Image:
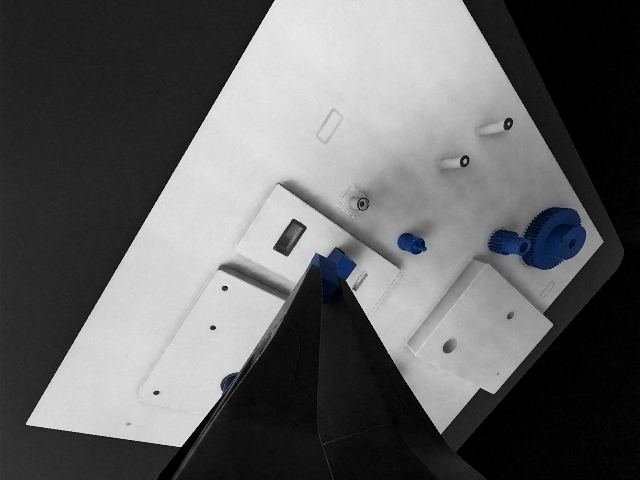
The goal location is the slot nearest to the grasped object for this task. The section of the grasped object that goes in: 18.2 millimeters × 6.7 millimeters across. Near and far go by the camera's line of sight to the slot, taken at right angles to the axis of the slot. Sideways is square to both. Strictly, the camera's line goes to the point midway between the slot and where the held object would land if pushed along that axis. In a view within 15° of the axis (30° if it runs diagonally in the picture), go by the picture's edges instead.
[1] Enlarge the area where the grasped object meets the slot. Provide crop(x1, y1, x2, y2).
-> crop(250, 200, 360, 310)
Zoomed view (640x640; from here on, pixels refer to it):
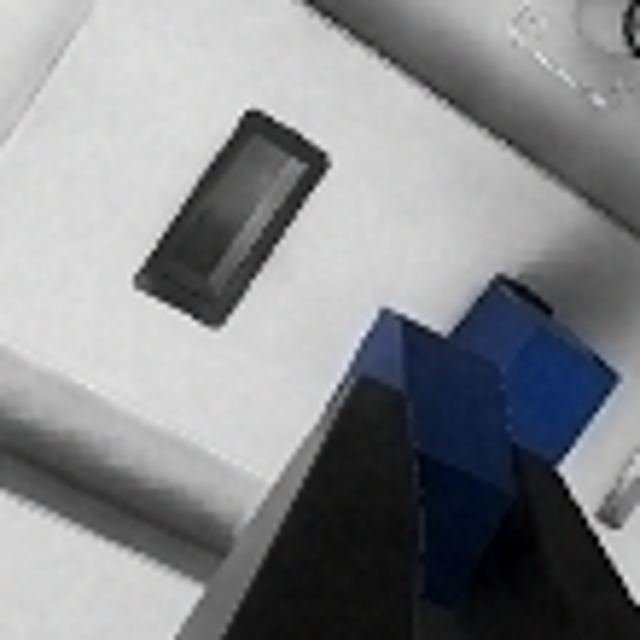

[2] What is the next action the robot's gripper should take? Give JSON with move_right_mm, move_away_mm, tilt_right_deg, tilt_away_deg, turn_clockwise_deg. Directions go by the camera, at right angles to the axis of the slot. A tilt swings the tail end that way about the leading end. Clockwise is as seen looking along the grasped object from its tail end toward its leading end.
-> {"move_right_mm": -4.8, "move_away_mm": -12.8, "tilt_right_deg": 0, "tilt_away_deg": 4, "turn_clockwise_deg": 5}

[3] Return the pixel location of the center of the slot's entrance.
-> (233, 220)

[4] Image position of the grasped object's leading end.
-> (367, 406)

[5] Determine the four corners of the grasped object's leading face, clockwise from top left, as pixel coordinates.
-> (383, 304), (445, 335), (351, 505), (287, 477)

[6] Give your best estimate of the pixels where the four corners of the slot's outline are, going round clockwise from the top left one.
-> (253, 131), (309, 167), (214, 307), (158, 274)

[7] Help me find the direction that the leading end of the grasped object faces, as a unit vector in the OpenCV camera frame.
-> [-0.21, -0.19, 0.96]

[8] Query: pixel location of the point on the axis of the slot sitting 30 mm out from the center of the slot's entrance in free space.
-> (264, 305)

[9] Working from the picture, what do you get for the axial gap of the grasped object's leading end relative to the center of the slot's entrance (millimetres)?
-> 30.5 mm

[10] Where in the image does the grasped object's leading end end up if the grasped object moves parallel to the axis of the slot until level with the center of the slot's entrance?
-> (314, 300)
